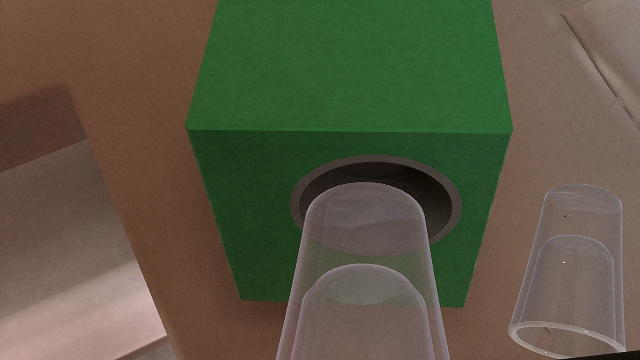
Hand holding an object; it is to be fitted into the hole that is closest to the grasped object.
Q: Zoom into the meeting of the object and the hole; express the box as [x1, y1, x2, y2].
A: [160, 30, 490, 360]
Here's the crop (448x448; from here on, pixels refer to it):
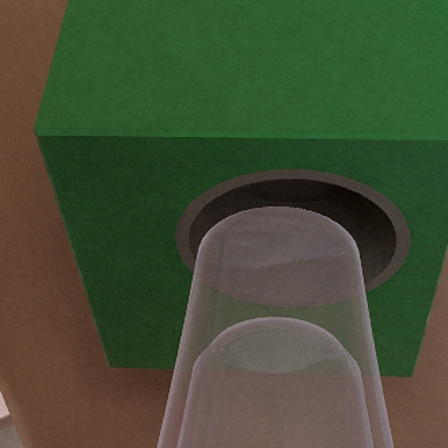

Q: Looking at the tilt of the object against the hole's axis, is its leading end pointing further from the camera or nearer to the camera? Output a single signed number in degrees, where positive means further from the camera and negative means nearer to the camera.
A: 4

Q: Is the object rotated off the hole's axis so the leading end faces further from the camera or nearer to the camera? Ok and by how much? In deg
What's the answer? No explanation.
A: 4° further

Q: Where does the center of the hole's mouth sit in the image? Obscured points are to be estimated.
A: (291, 245)

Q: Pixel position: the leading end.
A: (278, 256)

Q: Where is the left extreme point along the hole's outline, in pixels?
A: (188, 243)

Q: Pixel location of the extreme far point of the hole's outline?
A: (290, 300)

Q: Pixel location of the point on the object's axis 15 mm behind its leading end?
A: (276, 339)

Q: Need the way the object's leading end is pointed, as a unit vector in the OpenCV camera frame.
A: [0.06, -0.73, 0.68]

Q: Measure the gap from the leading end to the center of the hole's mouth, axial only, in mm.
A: 2.2

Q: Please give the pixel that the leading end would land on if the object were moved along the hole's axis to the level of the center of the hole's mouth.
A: (278, 244)
